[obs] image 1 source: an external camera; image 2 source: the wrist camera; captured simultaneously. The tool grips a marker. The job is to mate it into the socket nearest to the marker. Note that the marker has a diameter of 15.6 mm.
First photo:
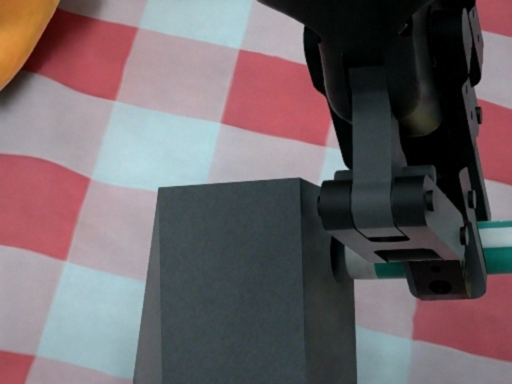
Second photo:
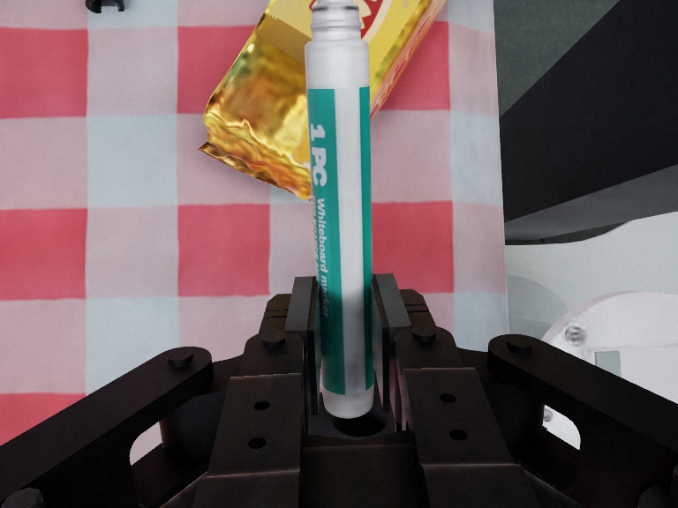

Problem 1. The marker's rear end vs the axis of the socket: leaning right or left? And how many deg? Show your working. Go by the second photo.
Leading end at (348, 405)
50 mm back along its center line: (343, 247)
If it were straight, that would be at (345, 248)
The difference has a component of 2.3 px left
At about 3.73 px/mm, that's 2.3 / 3.73 = 0.6 mm
Its rear end leans asin(0.6 / 50) = 1° that way, so its leading end points right
Answer: 1° left
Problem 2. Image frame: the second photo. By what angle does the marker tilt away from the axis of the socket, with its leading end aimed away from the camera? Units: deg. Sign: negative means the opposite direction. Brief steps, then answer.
If it were straight, the marker would be seen about 54° from end-on
It's seen about 56° from end-on
Its rear end leans 56 - 54 = 2° farther from the camera, so its leading end points closer to the camera
Answer: -2
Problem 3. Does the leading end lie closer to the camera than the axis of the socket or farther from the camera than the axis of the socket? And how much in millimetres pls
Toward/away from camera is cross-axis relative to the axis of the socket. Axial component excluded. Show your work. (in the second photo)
The second photo: leading end at (348, 405), socket at (359, 418)
The first photo: leading end at (349, 254), socket at (337, 256)
Let g be the gap along the axis, d the offset away from the second photo's camera, and s the offset to the right in the second photo
s ≈ -3.3 mm
In the second photo it looks 3.7 mm out along the axis: 0.8 g + 0.6 d + 0.01 s = 3.7
In the first photo it looks -0.3 mm across the axis (down is positive): 0.68 d + 0.74 s = -0.3
Solving: g = 2.3 mm, d = 3.1 mm
Answer: 3.1 mm farther
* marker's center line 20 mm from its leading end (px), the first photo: (415, 251)
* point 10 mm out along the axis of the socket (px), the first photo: (370, 254)
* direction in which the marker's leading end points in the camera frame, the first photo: [-0.96, 0.06, 0.28]
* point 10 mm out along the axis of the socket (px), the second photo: (359, 389)
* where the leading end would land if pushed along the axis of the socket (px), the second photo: (348, 412)
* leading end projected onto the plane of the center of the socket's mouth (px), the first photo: (341, 255)
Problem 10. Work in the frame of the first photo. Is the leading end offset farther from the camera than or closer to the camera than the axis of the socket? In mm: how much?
4.6 mm farther
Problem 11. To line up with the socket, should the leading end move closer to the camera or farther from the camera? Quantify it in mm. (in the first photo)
4.6 mm closer
